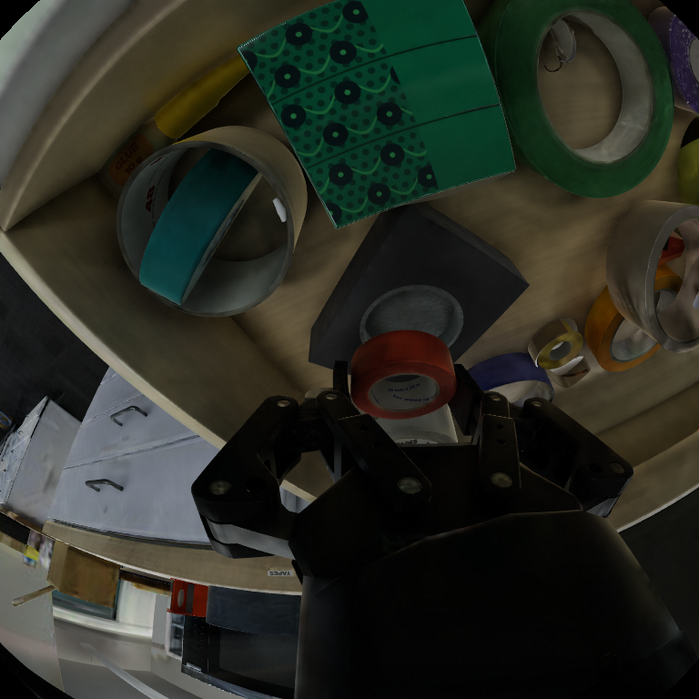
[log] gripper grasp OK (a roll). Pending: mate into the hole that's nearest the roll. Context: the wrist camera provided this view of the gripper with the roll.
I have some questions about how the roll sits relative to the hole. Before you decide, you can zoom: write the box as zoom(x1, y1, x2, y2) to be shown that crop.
zoom(310, 190, 550, 430)
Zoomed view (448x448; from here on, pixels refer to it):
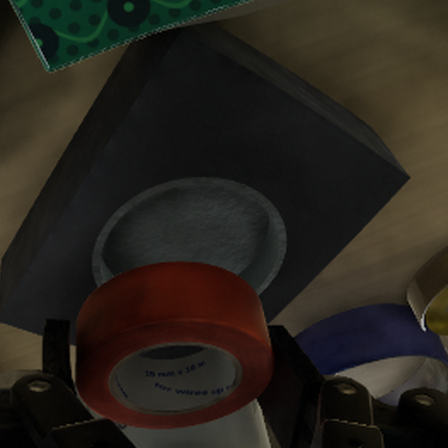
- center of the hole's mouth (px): (191, 259)
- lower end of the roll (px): (169, 325)
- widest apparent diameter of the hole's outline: 181 px
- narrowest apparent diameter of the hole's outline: 133 px
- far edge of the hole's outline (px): (202, 318)
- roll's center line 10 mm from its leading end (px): (172, 354)
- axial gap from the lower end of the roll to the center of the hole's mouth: 18.5 mm
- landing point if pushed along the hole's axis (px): (161, 280)
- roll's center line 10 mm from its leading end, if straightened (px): (174, 353)
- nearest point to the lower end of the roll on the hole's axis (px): (202, 304)
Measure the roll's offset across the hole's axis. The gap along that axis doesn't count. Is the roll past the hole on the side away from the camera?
Yes
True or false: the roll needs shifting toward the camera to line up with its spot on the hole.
True
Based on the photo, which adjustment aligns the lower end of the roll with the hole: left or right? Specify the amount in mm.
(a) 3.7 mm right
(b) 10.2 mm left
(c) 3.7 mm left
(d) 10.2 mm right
d
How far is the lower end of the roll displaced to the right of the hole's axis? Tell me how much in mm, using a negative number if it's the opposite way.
-10.2
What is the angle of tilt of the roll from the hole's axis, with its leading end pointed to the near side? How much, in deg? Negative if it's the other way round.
3
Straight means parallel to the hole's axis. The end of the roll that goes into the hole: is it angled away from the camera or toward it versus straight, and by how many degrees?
Toward the camera, 3°
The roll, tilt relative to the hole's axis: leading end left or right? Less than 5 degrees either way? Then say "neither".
neither
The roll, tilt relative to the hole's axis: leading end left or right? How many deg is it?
3 degrees right
